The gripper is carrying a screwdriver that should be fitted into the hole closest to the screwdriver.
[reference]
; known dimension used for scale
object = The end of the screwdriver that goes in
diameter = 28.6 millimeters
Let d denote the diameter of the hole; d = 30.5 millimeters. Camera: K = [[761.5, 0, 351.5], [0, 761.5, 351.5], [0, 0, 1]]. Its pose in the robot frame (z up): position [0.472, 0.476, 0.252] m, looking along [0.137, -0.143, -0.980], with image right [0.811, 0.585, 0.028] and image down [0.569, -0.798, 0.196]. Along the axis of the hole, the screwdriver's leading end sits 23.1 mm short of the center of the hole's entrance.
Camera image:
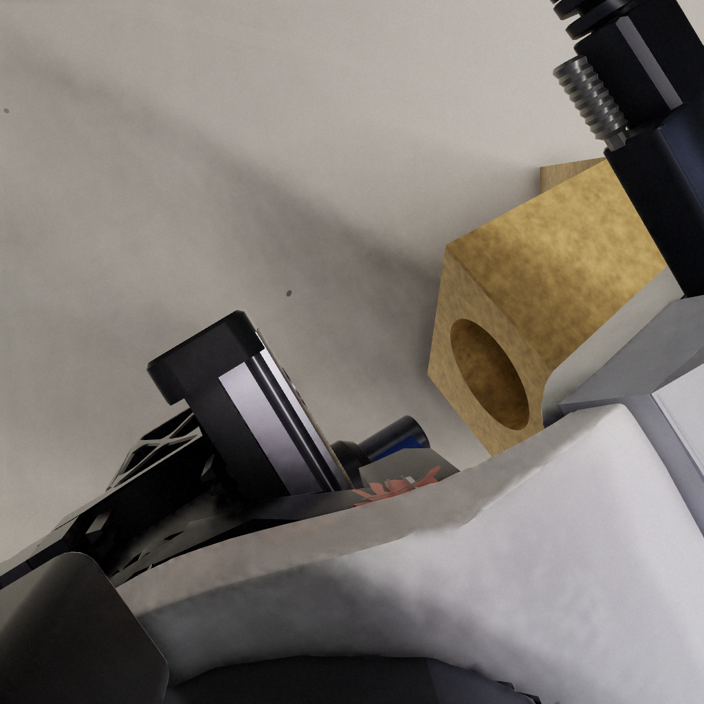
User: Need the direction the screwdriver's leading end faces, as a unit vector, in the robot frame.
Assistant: [0.44, 0.83, -0.34]
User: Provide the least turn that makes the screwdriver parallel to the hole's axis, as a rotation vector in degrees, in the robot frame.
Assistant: [1, -1, 0]
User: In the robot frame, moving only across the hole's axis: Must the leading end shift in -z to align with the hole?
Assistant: yes
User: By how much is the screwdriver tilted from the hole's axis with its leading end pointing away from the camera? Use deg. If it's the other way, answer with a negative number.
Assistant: 0.7
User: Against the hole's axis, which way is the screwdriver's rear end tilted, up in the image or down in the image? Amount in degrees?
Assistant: down, 0.7°
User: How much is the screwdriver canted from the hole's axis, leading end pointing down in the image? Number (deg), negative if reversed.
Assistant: -0.7
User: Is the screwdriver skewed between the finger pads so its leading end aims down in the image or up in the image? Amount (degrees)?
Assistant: down, 2.6°
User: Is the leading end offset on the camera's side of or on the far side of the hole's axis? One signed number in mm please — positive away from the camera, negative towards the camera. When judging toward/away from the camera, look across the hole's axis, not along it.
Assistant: -1.6
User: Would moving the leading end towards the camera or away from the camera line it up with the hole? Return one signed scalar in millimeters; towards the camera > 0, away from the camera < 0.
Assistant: -1.6
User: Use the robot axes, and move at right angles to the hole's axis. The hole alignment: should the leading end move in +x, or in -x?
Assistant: -x
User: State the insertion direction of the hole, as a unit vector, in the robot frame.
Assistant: [0.45, 0.83, -0.32]
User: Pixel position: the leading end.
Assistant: (417, 433)
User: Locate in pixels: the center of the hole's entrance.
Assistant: (487, 375)
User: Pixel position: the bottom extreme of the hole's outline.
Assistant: (522, 429)
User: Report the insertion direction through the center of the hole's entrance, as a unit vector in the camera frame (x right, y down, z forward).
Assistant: [0.84, -0.47, 0.26]
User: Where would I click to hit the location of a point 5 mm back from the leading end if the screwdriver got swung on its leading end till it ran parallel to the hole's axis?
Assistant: (399, 444)
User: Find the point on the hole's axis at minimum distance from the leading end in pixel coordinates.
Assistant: (408, 422)
